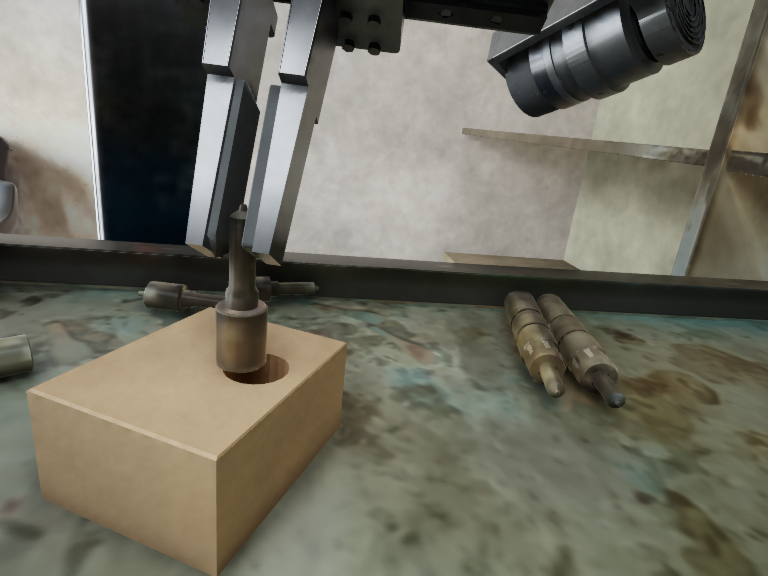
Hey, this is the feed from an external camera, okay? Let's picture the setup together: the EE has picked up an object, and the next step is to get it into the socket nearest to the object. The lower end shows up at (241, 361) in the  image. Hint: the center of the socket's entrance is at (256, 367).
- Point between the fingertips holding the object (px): (237, 251)
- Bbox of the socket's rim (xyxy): [222, 353, 289, 384]
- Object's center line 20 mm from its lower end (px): (242, 296)
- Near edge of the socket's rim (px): (257, 384)
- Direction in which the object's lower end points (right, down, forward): [-0.11, 0.94, 0.33]
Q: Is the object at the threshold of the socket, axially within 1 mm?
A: Yes
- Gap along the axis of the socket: 0 mm
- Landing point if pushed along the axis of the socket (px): (241, 362)
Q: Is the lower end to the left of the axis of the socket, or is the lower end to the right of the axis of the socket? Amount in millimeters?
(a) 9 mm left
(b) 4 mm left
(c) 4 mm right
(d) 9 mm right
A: b
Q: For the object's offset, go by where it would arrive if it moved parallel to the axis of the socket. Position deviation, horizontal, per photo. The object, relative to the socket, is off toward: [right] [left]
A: Left
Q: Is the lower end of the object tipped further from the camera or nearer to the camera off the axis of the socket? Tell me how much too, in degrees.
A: 1° further
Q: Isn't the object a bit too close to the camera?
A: No
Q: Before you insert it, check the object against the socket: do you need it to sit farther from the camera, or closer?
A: Closer
